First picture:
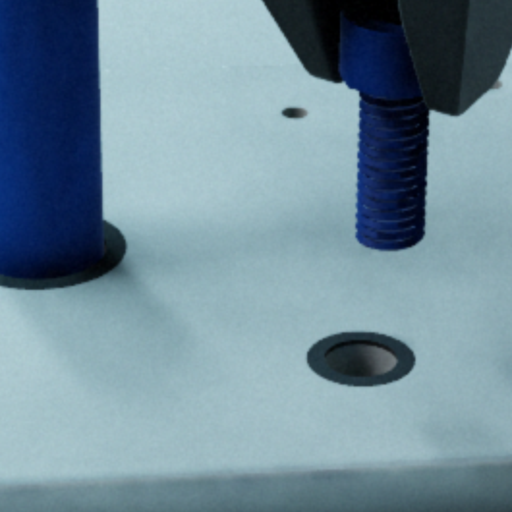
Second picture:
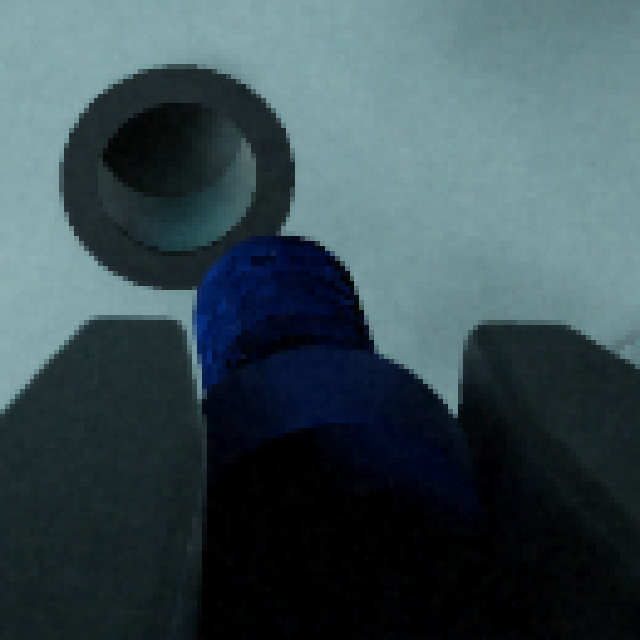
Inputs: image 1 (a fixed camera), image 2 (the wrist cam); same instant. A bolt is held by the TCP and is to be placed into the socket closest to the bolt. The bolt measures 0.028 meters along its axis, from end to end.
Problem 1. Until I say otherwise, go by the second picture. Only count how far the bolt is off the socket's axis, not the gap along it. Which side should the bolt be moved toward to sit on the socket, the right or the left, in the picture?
left
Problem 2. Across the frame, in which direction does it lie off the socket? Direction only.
right
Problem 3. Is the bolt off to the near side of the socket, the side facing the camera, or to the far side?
far
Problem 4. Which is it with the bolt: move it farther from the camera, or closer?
Move it closer to the camera, 1.5 mm.
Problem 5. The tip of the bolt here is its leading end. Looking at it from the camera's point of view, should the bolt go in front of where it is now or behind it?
front
